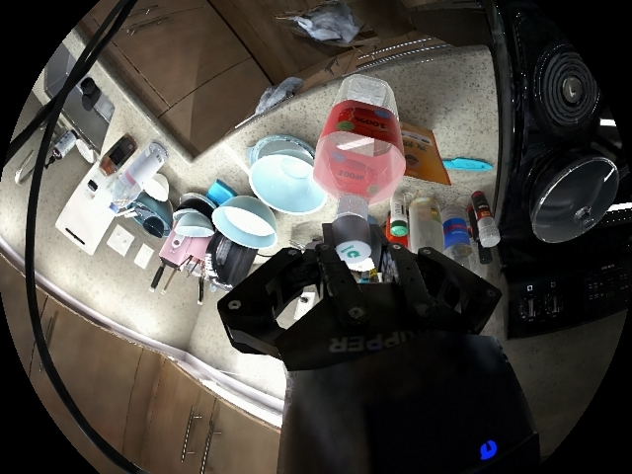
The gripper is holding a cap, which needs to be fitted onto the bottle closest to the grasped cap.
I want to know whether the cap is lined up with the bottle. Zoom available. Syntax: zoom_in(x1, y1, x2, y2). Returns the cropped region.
zoom_in(310, 180, 410, 280)
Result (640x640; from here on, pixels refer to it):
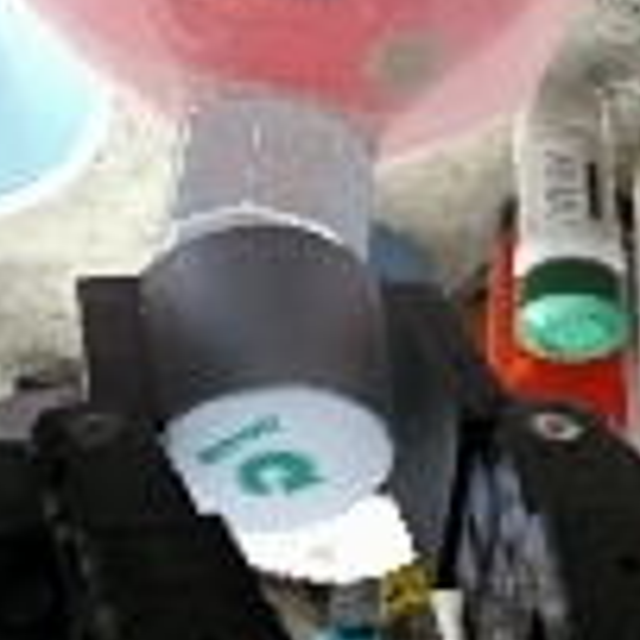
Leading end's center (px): x=249, y=318
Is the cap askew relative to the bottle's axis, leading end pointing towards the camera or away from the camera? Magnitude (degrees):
Away, 8°
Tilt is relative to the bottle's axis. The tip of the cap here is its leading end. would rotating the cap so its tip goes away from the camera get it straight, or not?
no
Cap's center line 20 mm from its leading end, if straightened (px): x=227, y=456
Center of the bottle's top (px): x=255, y=272
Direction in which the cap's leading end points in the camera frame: [0.00, -0.75, 0.66]
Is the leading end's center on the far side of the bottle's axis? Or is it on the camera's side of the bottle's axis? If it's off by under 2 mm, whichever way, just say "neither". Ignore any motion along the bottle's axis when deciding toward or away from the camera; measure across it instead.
neither
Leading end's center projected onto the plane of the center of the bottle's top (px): x=256, y=272
